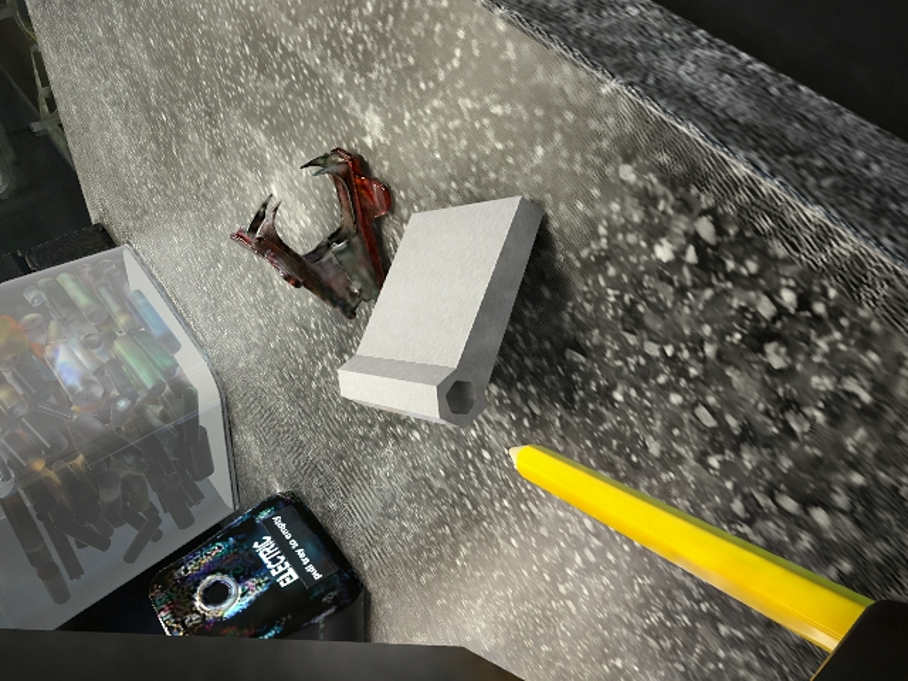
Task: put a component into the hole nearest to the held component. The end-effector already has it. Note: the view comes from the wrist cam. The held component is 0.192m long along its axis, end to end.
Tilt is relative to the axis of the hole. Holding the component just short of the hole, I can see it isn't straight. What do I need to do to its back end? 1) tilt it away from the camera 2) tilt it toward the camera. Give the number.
1

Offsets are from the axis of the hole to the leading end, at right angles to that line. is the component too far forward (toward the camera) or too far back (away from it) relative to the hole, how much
too far forward, 1.0 mm

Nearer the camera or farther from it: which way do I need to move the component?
Farther from it.

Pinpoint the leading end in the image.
(507, 448)

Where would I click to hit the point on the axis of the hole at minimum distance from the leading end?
(519, 408)

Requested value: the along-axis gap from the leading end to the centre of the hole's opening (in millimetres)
25.0 mm

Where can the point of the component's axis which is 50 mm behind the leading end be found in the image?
(616, 505)

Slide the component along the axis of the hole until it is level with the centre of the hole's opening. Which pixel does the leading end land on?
(449, 433)

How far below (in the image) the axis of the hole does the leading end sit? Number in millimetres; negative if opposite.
9.2

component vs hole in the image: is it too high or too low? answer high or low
low

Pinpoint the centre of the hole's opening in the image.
(461, 397)

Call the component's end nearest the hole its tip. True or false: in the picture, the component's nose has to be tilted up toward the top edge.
False

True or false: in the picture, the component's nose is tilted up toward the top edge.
True
